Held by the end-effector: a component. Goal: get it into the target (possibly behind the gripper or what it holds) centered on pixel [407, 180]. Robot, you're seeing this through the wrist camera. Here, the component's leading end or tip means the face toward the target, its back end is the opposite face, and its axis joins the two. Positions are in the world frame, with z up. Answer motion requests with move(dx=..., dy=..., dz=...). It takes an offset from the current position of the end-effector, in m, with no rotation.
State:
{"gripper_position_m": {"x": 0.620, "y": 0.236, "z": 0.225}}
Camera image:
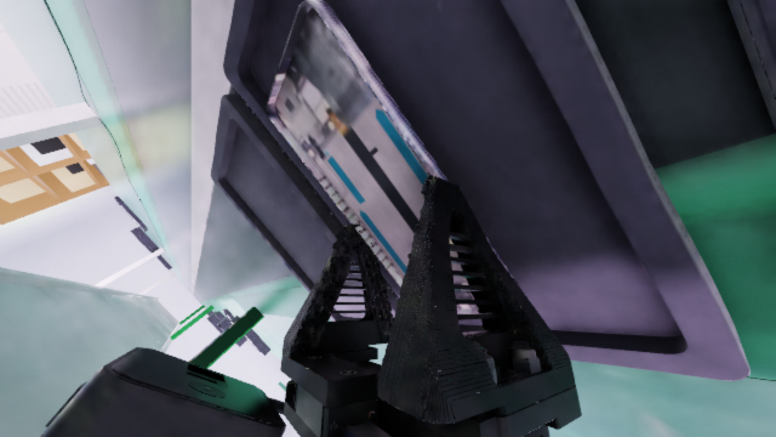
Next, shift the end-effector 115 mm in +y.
move(dx=0.000, dy=0.115, dz=0.000)

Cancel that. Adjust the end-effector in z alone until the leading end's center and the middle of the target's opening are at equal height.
move(dx=0.000, dy=0.000, dz=-0.002)
